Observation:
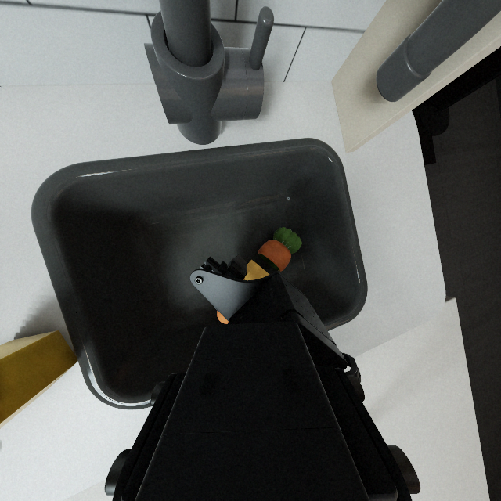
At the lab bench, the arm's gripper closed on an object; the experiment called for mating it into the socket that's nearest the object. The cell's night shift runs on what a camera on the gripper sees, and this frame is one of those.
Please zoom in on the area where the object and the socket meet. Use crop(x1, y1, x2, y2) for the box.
crop(190, 210, 310, 330)
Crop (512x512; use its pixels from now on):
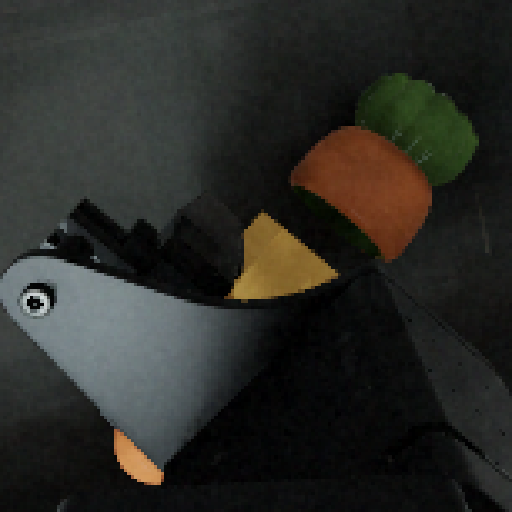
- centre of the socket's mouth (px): (337, 221)
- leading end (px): (311, 251)
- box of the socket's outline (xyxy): [293, 185, 382, 258]
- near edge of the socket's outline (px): (343, 213)
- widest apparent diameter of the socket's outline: 113 px
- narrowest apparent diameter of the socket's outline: 18 px
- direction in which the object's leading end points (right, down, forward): [0.64, -0.77, 0.05]
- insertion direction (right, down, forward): [0.64, -0.75, 0.14]
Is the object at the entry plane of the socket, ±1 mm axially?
no
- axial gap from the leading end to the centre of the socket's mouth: 12.4 mm
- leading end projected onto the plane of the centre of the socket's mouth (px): (343, 212)
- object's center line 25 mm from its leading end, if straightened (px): (244, 332)
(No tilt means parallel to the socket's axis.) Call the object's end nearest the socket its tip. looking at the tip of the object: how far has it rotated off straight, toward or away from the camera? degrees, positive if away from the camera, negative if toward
-6°
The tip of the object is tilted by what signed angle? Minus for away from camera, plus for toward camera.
+6°
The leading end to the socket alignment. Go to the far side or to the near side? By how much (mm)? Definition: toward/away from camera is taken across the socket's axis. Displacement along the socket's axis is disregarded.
Unclear from this view: somewhere between 7.0 mm to the far side and 30.0 mm to the far side. I'd look again from closer, or from another side.
